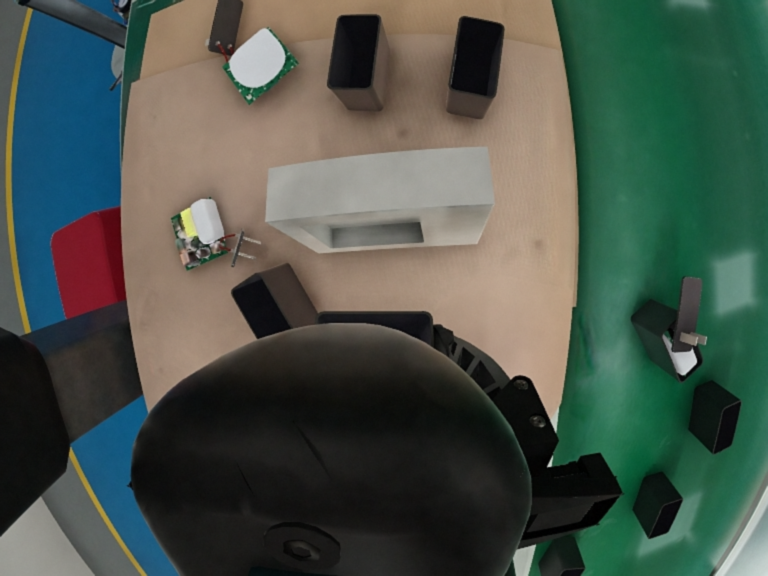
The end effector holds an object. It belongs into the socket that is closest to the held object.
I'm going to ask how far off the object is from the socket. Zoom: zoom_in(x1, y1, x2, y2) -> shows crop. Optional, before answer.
zoom_in(280, 120, 520, 360)
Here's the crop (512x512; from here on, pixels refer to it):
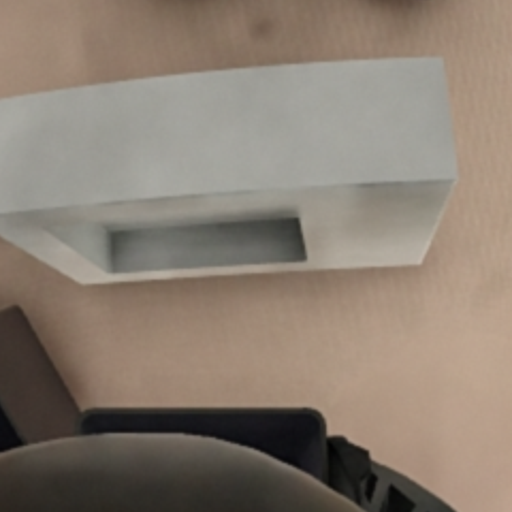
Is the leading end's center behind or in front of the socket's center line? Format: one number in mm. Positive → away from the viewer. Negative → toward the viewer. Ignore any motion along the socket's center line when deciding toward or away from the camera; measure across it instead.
-4.4
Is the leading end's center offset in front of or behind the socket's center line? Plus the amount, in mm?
In front, 4.4 mm
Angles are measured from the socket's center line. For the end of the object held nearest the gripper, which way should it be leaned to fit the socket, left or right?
right
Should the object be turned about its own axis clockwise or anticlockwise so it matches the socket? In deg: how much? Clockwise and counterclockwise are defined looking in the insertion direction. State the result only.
Anticlockwise, 9 degrees
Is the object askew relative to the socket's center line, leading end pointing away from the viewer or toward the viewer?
Away
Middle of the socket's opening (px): x=187, y=245
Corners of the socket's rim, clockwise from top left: x=40, y=227, x=297, y=206, x=307, y=261, x=108, y=274
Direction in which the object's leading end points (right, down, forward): [0.00, -0.95, 0.32]
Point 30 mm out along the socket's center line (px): x=190, y=359
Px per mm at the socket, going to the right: 3.8
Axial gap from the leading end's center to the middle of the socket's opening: 48.9 mm
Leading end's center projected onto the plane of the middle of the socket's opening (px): x=198, y=240
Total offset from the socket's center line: 5.1 mm
